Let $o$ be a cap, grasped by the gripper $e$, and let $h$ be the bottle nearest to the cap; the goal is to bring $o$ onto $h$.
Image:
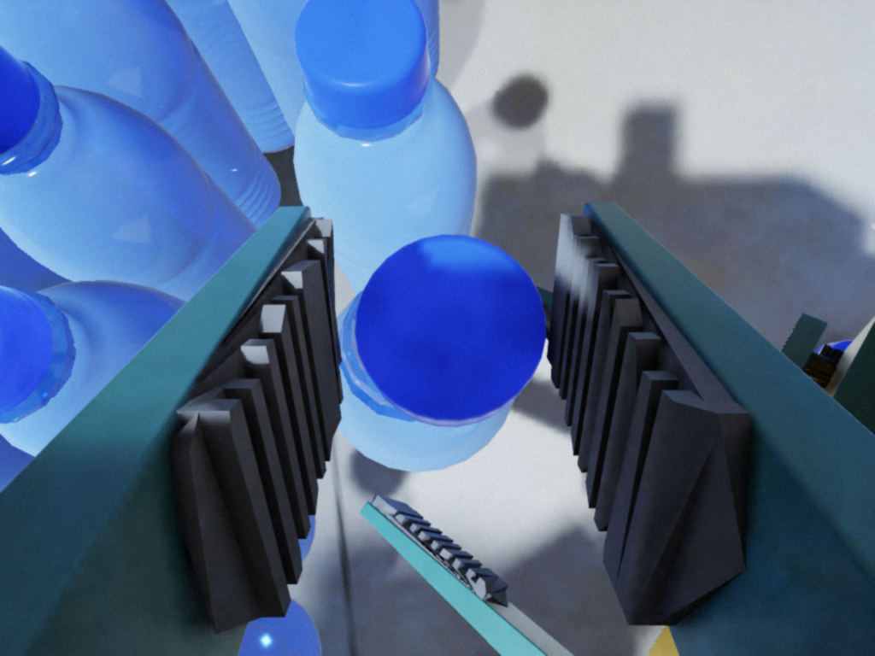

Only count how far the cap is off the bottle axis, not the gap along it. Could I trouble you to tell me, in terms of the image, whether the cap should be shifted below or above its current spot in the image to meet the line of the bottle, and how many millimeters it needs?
Above, 3 mm

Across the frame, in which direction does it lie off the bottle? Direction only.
right

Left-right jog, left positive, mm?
8 mm
